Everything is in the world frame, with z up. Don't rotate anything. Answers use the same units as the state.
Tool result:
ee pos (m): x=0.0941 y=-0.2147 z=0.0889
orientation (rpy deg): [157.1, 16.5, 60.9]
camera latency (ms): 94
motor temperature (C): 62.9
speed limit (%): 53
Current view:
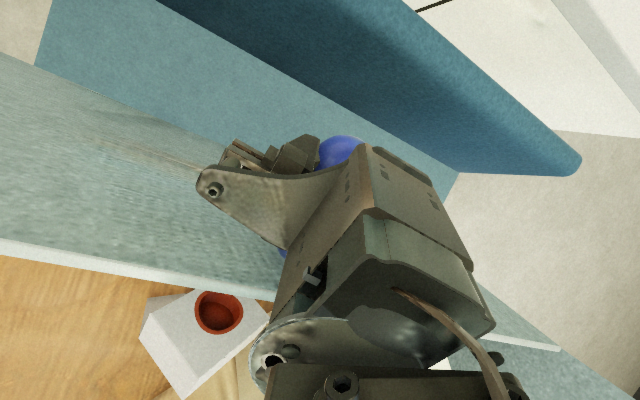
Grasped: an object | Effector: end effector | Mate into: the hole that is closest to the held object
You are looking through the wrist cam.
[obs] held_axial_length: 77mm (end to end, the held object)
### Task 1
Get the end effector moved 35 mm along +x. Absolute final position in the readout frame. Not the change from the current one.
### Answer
x=0.1291 y=-0.2147 z=0.0889
